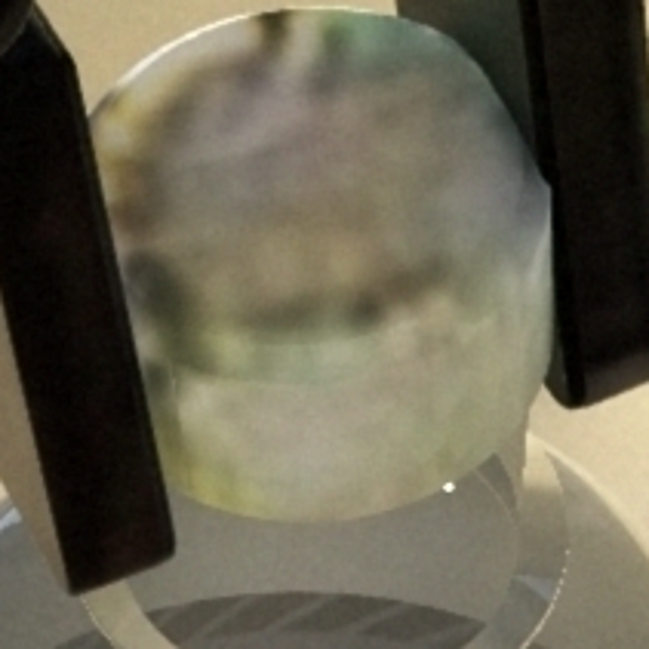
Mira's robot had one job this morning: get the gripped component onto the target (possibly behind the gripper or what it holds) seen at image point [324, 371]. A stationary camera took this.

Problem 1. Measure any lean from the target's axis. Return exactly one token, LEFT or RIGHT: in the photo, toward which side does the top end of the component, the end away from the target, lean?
LEFT
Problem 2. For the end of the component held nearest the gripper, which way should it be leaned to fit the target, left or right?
right
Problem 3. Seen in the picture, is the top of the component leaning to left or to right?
left
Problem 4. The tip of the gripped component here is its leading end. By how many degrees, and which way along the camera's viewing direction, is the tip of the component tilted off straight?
6° away from the camera
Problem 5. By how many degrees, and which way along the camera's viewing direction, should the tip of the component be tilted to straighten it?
6° toward the camera
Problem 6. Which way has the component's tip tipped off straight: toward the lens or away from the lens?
Away from the lens, by 6°.
